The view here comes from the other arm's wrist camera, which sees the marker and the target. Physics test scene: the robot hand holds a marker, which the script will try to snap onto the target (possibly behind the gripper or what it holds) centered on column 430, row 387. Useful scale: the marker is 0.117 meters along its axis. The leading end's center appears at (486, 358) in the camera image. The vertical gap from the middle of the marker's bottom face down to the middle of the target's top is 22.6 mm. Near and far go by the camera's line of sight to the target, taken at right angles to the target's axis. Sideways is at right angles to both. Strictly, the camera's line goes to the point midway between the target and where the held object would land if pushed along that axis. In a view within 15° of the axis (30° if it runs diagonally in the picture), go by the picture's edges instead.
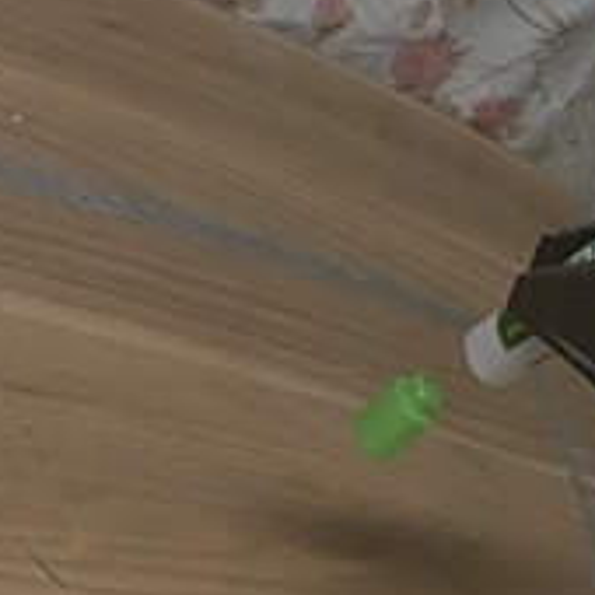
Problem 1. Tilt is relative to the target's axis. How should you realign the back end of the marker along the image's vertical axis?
Tilt it up

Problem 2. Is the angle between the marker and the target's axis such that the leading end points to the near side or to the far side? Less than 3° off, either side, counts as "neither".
far side

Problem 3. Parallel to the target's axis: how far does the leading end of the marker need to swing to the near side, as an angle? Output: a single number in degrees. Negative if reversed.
14

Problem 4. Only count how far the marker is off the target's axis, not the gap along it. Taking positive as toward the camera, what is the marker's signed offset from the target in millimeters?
+3.8 mm

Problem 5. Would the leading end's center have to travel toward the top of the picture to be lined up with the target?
yes

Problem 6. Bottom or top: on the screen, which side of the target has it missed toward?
bottom
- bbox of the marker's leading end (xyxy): [464, 328, 507, 388]
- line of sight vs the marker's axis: 51°
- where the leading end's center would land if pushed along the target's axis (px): (434, 404)
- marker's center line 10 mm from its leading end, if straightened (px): (510, 336)
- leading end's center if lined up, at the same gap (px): (480, 341)
